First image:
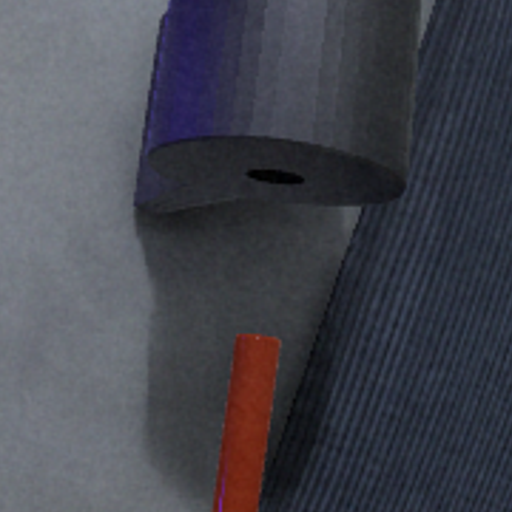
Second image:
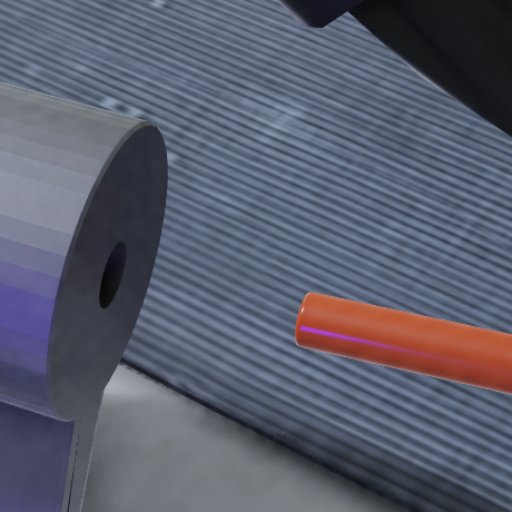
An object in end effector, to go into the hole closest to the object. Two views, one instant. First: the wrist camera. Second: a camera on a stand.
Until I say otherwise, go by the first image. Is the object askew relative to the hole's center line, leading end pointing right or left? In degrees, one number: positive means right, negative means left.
1
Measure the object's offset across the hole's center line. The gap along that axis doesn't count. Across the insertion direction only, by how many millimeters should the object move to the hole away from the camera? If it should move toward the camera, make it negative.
+2.5 mm
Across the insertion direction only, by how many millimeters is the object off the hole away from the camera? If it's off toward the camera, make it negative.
-2.5 mm
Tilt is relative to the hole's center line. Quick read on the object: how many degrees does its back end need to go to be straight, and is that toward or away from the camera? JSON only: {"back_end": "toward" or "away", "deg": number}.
{"back_end": "away", "deg": 8}
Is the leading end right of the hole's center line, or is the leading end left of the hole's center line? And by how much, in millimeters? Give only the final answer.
Right, 0.4 mm
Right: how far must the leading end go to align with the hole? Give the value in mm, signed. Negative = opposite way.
-0.4
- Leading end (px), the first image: (258, 337)
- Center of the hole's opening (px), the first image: (275, 177)
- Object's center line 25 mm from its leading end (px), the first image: (240, 470)
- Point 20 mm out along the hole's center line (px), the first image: (263, 278)
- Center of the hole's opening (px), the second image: (113, 274)
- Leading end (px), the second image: (304, 319)
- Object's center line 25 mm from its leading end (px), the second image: (466, 354)
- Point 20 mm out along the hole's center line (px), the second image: (232, 310)
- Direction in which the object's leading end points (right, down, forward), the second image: [-0.91, -0.23, 0.36]
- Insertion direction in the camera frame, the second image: [-0.92, -0.29, 0.24]
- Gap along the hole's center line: 31.4 mm
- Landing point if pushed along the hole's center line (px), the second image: (113, 263)
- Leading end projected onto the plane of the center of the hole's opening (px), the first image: (278, 174)
